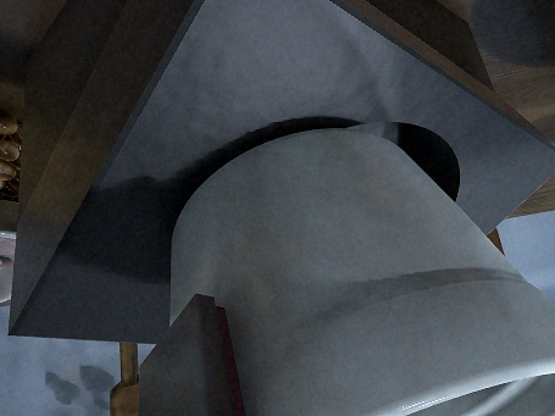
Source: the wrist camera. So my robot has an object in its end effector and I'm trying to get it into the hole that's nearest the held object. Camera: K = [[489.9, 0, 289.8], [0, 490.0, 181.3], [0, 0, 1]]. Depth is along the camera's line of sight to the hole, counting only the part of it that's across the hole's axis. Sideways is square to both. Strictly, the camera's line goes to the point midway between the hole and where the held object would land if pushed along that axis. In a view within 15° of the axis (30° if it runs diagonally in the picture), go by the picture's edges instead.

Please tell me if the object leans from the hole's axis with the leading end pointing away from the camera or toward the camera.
Toward

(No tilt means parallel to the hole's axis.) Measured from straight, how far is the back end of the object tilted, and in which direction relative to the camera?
3°, away from the camera

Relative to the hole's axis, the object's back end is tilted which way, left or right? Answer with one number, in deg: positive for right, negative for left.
-3

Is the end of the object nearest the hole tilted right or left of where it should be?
right

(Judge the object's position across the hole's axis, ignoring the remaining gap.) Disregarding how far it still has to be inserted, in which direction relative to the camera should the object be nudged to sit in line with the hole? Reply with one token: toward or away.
away

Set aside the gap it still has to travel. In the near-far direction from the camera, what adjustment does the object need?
Move it farther from the camera.

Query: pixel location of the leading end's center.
[297, 221]

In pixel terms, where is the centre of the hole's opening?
[344, 228]

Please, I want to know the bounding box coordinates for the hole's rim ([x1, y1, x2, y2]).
[218, 122, 459, 308]

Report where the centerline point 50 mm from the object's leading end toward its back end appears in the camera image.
[367, 393]

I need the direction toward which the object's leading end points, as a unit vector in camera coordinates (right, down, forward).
[-0.29, -0.70, 0.65]

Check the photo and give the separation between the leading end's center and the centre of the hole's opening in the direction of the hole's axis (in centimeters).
0.30 cm

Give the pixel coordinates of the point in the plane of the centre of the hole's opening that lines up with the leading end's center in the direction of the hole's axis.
[294, 213]
